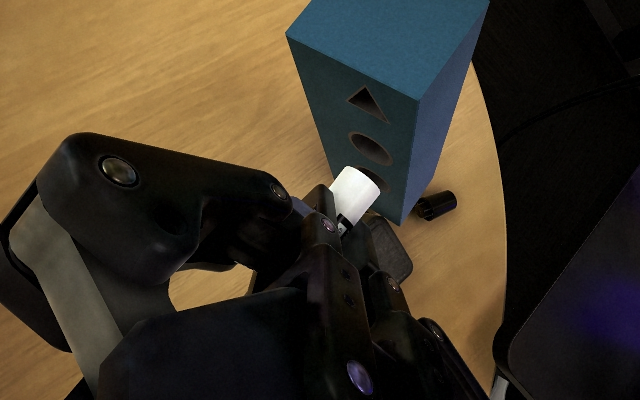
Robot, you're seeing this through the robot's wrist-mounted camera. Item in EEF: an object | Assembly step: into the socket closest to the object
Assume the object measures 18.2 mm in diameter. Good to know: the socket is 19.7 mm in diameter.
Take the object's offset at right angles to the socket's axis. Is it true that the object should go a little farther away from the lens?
Yes
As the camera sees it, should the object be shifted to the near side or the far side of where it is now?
the far side
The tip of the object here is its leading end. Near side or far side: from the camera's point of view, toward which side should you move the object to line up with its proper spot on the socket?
Far side
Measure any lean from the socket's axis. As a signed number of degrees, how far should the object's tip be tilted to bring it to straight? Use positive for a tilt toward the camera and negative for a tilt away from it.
-2.2°
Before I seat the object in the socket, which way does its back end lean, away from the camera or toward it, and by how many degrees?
Away from the camera, by 2.2 degrees.
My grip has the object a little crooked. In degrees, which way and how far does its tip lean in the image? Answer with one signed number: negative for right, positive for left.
-3.0°
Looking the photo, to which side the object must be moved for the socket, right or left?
Left
